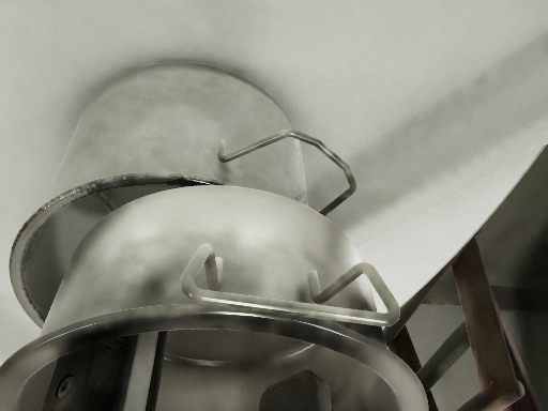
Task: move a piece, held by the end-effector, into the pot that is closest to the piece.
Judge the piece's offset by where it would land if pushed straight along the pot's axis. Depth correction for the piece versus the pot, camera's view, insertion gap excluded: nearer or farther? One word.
farther

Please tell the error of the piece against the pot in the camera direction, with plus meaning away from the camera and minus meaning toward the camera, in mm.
-10.1 mm

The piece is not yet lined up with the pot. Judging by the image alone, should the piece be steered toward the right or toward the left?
Toward the left

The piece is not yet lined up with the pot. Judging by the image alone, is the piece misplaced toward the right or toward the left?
Toward the right
